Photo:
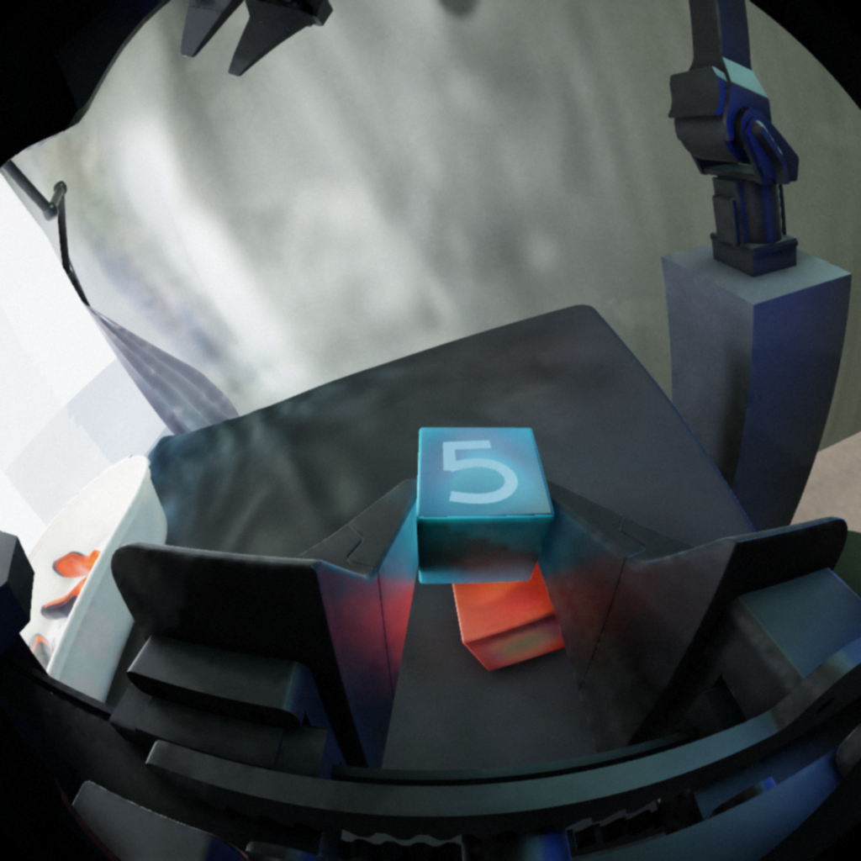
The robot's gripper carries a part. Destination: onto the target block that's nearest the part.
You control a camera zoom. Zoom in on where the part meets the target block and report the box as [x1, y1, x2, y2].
[280, 430, 610, 760]
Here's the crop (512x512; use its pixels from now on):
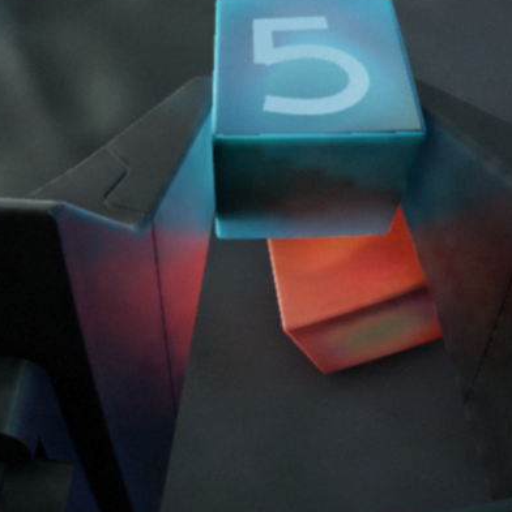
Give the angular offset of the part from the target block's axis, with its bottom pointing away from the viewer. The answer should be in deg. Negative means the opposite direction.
+10
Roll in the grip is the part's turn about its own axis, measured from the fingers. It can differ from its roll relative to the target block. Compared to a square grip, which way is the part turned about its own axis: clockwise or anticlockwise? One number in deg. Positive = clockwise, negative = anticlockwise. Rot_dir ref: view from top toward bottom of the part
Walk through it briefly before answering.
Across its bottom, its midline runs from [218, 169] to [377, 167]
Square in the fingers, that would run from [218, 170] to [377, 166]
So it's rolled about 0°
Answer: 0
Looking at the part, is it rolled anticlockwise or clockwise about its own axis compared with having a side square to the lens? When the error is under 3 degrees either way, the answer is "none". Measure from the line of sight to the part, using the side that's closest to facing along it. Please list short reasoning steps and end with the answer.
Across its bottom, its midline runs from [218, 169] to [377, 167]
Square to the camera, that would run from [219, 158] to [378, 178]
So it's rolled about 10° anticlockwise
Answer: Anticlockwise
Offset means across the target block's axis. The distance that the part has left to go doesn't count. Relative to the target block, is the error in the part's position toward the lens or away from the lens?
Away from the lens
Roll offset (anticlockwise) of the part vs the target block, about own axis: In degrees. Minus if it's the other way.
-7
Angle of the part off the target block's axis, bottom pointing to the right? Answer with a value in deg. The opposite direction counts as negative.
-19
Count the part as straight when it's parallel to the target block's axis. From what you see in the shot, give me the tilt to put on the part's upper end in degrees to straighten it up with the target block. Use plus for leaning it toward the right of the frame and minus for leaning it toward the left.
-19°
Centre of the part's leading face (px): [298, 169]
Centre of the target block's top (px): [342, 242]
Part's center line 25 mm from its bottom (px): [310, 79]
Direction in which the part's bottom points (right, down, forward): [0.00, 0.76, 0.65]
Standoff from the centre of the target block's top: 16.3 mm
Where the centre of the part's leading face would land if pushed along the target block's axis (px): [321, 213]
